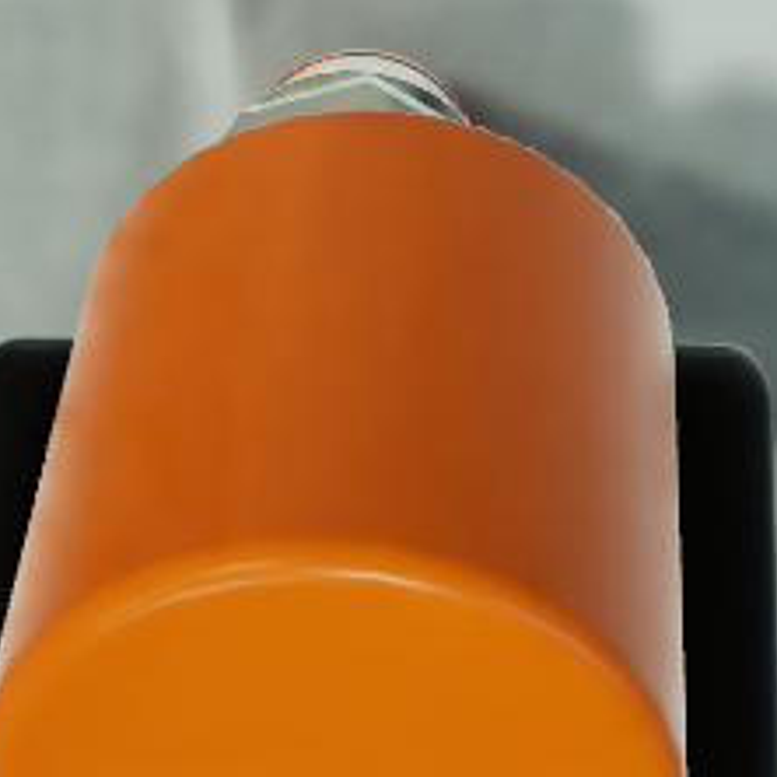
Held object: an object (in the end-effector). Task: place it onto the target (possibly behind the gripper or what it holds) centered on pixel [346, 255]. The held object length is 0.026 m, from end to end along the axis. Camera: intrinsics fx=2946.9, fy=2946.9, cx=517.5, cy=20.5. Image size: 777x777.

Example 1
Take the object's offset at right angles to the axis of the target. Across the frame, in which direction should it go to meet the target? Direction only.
left

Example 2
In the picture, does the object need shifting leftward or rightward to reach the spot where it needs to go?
It needs shifting leftward.

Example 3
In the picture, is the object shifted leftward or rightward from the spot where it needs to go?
It's shifted rightward.

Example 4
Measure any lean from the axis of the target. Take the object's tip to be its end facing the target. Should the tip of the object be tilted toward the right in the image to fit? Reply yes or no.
no

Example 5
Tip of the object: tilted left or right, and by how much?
Right by 3°

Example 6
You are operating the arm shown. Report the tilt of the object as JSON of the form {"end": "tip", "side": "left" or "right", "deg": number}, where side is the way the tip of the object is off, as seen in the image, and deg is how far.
{"end": "tip", "side": "right", "deg": 3}

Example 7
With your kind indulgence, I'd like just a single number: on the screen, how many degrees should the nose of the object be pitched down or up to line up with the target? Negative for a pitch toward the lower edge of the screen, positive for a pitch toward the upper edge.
-32°

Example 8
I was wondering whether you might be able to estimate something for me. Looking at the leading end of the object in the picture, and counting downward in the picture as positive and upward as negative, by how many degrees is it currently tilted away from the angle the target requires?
-32°
